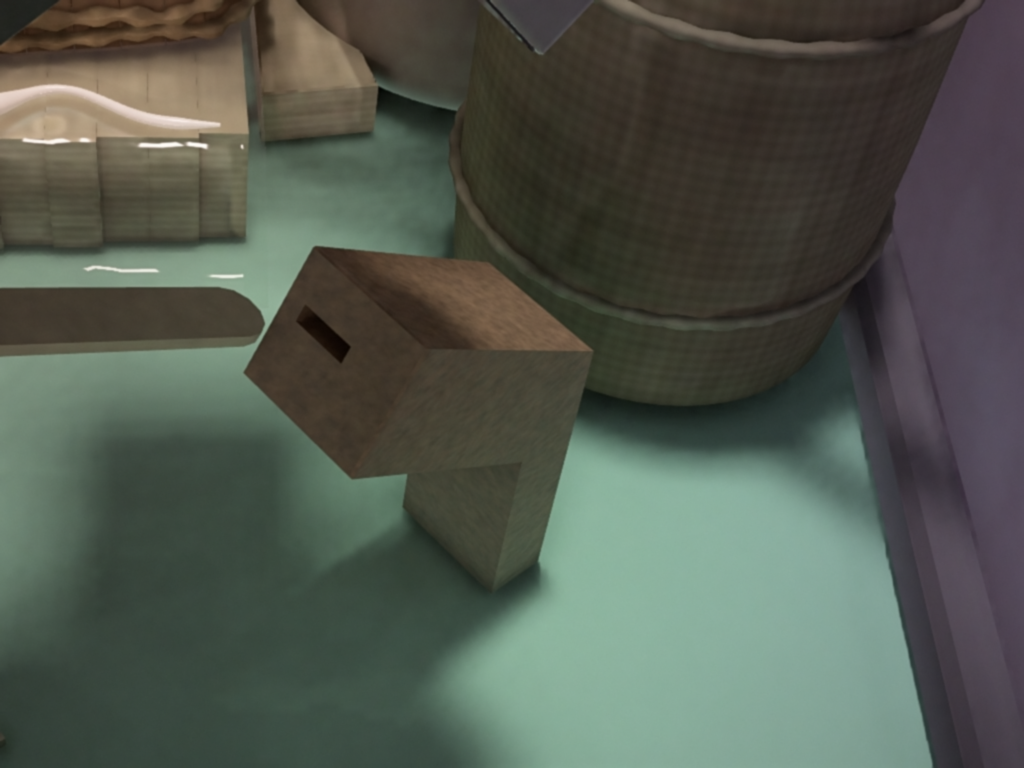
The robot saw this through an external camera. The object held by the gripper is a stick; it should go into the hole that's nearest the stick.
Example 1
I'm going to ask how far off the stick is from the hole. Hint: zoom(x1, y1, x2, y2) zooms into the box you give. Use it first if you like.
zoom(60, 160, 470, 570)
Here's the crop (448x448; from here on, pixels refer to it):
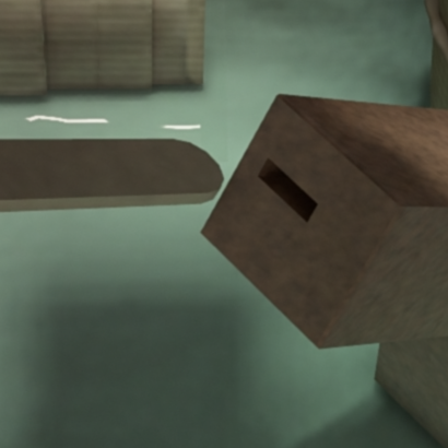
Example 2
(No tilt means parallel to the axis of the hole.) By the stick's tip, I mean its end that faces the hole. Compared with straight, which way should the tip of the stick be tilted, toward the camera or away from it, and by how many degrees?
Away from the camera, 8°
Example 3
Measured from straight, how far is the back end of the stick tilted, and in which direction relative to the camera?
8°, away from the camera
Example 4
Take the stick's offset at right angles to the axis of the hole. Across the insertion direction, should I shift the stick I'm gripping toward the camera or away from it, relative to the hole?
I should shift it toward the camera.
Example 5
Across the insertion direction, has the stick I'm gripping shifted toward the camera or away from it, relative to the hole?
It has shifted away from the camera.
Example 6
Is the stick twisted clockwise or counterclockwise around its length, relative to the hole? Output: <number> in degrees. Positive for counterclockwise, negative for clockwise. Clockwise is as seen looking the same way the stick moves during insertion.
-10
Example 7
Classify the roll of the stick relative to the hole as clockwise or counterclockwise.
Clockwise
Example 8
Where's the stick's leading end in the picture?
(215, 170)
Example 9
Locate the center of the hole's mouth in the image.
(287, 189)
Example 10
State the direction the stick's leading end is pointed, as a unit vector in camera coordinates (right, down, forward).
[0.65, -0.05, 0.76]
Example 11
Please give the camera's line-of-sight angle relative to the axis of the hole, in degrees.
39
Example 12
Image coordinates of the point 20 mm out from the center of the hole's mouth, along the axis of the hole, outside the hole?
(186, 187)
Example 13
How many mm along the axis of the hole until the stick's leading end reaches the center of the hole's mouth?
13.7 mm
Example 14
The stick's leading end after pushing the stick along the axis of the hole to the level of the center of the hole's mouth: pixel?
(283, 172)
